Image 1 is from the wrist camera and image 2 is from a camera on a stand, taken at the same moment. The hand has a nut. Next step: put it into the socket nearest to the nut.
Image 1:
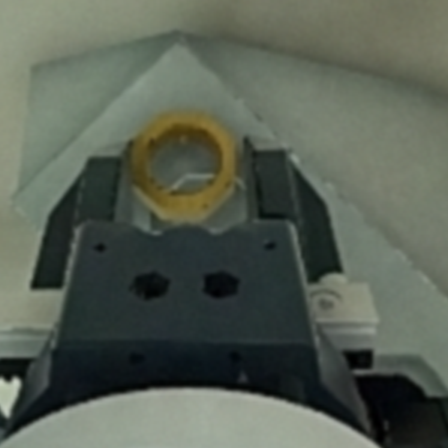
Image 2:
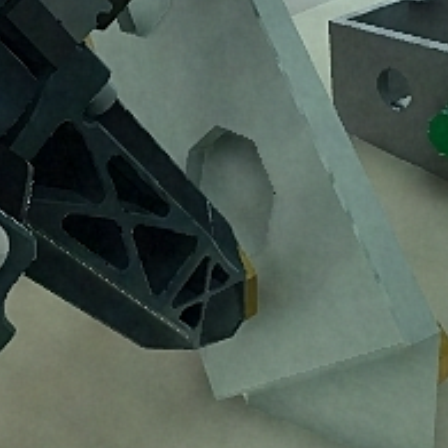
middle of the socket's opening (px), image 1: x=210, y=234
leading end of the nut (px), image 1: x=183, y=173
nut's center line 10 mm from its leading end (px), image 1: x=182, y=158
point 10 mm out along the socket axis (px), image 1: x=211, y=231
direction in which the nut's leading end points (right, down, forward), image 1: [0.01, 0.39, 0.92]
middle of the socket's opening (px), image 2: x=223, y=195
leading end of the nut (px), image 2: x=218, y=268
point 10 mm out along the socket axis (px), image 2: x=192, y=199
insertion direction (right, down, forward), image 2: [0.78, -0.09, 0.62]
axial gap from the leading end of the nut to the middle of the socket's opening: 4.7 mm
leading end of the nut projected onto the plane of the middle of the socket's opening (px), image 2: x=233, y=265
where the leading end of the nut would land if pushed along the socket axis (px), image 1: x=183, y=176
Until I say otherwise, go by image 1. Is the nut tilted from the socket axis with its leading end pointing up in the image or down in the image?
down
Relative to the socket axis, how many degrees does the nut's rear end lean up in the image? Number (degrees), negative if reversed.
+14
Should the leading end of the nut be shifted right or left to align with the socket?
right
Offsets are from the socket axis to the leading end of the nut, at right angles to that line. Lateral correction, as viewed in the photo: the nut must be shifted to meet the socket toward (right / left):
Right
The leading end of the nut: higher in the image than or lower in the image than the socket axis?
higher
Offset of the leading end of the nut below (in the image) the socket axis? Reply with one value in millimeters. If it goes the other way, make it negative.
-16.1
